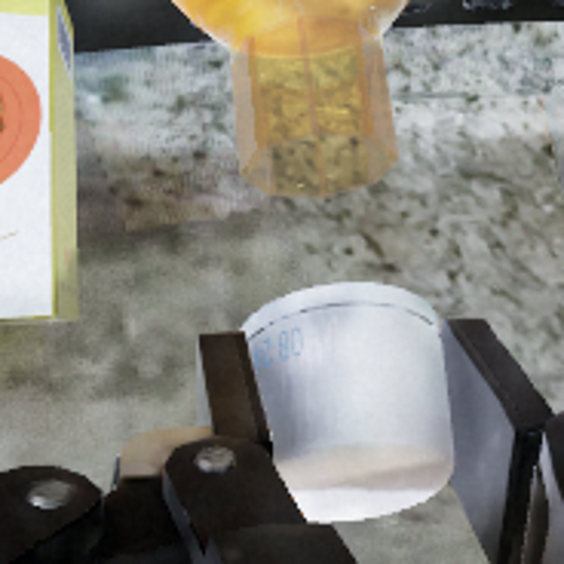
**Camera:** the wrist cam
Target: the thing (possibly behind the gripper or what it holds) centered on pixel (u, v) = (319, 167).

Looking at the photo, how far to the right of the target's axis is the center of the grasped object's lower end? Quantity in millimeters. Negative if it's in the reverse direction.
0

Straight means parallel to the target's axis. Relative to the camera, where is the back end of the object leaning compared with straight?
Toward the camera

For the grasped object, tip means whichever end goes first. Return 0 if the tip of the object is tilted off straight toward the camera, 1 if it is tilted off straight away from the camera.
1

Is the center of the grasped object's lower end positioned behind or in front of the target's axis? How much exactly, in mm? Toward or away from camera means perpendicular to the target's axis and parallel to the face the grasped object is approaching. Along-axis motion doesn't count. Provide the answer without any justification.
in front, 1 mm

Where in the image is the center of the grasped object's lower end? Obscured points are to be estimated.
[338, 337]

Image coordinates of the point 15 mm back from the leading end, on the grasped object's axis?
[347, 427]

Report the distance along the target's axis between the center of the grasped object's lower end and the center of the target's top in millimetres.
29 mm

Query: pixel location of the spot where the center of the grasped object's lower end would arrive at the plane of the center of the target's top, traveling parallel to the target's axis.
[317, 165]

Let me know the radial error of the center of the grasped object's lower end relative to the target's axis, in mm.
1 mm
